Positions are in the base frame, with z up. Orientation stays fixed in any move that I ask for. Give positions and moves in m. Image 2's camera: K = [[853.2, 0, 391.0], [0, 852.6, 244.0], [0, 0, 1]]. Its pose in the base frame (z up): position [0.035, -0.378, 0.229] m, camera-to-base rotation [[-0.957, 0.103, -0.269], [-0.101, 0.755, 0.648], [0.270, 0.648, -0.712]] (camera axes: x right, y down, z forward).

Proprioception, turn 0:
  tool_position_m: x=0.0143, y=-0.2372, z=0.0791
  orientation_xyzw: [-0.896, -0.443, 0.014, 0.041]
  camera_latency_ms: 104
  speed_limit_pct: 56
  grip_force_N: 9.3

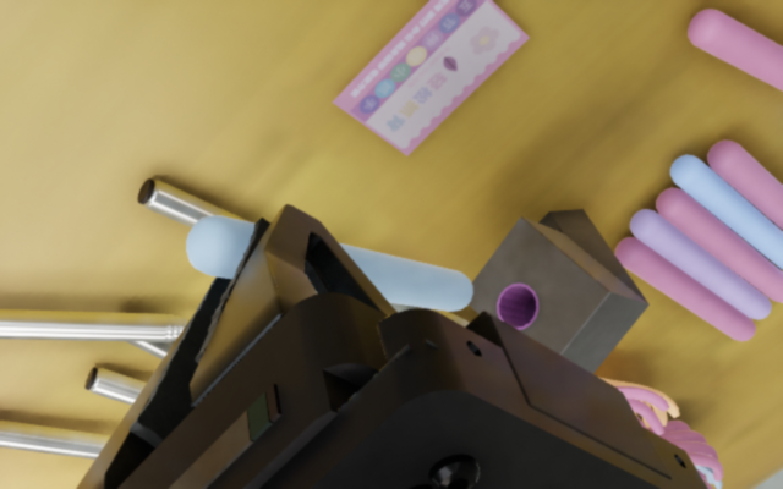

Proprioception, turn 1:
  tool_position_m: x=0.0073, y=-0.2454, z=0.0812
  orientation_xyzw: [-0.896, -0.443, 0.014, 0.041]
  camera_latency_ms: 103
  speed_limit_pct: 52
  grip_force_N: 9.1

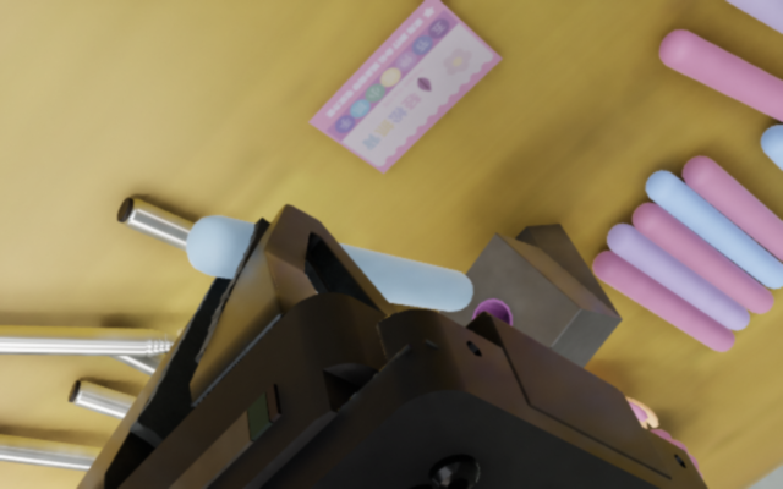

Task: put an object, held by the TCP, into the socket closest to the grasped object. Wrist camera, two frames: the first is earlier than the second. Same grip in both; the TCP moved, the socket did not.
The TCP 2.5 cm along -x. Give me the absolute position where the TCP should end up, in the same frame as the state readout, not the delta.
x=-0.0177, y=-0.2454, z=0.0812
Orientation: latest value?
[-0.896, -0.443, 0.014, 0.041]
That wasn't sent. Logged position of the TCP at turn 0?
x=0.0143, y=-0.2372, z=0.0791
